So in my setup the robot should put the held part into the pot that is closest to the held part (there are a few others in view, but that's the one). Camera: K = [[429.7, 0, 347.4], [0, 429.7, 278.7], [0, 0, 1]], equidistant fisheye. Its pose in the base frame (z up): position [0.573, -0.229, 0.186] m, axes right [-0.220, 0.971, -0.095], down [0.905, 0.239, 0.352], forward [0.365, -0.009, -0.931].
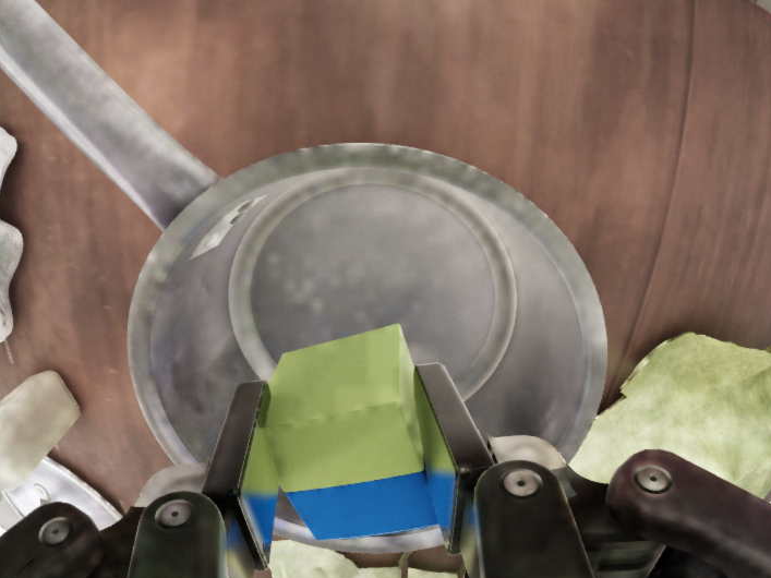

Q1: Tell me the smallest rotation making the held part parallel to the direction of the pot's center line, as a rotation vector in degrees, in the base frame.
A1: [-1, 0, 0]
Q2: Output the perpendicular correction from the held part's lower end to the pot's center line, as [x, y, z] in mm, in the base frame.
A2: [10.5, 0.6, 0.0]
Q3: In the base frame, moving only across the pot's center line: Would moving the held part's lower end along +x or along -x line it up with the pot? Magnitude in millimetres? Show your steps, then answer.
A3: Move right ≈ -1.0 mm, along [-0.15, 0.99, 0.00]
Move farther from the camera ≈ 10.5 mm, along [0.99, 0.15, 0.00]
x: -1.0 × -0.15 + 10.5 × 0.99 = 10.5 mm
So: +x, 10.5 mm
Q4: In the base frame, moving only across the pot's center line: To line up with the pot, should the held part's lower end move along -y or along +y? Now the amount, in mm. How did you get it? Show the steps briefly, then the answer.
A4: Move right ≈ -1.0 mm, along [-0.15, 0.99, 0.00]
Move farther from the camera ≈ 10.5 mm, along [0.99, 0.15, 0.00]
y: -1.0 × 0.99 + 10.5 × 0.15 = 0.6 mm
So: +y, 0.6 mm
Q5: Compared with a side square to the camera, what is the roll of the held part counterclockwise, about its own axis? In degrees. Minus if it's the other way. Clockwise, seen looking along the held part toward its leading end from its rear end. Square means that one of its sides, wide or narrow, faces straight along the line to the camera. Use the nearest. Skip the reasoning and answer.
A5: 25
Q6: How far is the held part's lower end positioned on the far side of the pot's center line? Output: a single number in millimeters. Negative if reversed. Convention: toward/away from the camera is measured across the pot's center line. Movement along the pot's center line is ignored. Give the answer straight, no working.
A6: -10.5
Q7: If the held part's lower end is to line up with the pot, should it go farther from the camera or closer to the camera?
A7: Farther
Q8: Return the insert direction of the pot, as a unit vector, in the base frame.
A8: [0.00, 0.00, -1.00]
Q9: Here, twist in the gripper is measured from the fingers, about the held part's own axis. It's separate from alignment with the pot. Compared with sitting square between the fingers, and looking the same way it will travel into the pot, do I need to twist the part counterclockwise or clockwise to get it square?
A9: clockwise
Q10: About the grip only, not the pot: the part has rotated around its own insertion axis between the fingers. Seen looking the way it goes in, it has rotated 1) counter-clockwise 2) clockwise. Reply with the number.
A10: 1
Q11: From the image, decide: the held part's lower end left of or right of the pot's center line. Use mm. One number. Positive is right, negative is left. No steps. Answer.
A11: 1.0
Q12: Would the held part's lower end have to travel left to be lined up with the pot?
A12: Yes
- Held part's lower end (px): (364, 400)
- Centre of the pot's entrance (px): (359, 413)
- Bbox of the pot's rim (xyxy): [137, 160, 595, 547]
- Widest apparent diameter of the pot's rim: 460 px
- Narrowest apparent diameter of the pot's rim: 386 px
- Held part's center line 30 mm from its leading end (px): (353, 480)
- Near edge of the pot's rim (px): (384, 160)
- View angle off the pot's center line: 39 degrees
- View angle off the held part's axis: 37 degrees
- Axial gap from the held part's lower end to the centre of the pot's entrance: 7.2 mm
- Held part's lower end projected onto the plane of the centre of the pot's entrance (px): (365, 386)
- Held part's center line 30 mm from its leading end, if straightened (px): (355, 481)
